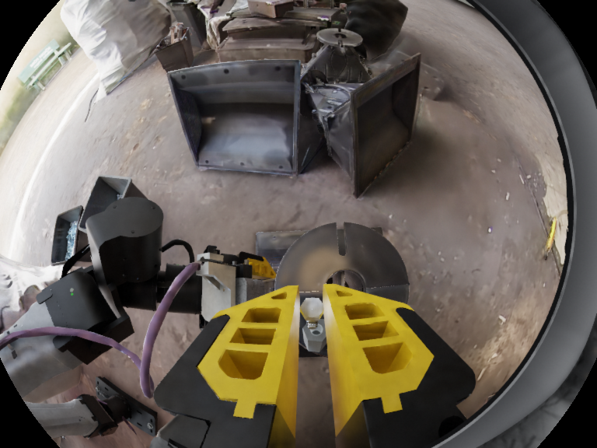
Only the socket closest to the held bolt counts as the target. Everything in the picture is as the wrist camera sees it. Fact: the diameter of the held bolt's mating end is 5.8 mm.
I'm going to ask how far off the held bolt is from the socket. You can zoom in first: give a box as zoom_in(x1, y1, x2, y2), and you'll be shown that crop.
zoom_in(270, 290, 370, 390)
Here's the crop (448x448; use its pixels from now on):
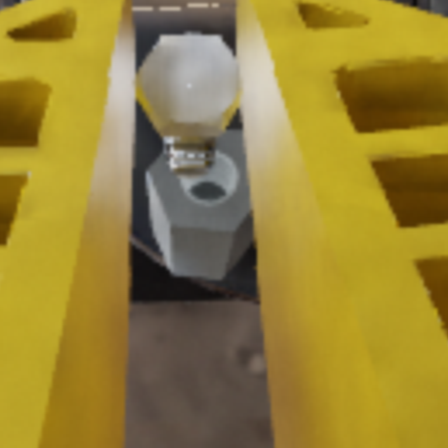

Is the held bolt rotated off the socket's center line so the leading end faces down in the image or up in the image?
Down
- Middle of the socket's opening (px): [209, 177]
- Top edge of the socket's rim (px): [208, 154]

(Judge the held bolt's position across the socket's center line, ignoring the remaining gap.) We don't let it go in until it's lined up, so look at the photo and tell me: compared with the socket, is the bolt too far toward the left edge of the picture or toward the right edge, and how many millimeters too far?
Toward the left edge, 2.8 mm

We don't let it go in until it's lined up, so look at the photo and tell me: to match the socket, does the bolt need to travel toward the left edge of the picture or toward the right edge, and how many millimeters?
Toward the right edge, 2.8 mm
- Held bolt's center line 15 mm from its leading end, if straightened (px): [191, 118]
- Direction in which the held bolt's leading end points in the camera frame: [0.05, 0.71, 0.70]

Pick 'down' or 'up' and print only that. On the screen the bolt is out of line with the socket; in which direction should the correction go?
up

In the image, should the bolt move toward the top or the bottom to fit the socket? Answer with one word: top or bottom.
top
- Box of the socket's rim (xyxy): [184, 154, 234, 201]
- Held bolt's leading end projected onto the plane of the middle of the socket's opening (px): [188, 193]
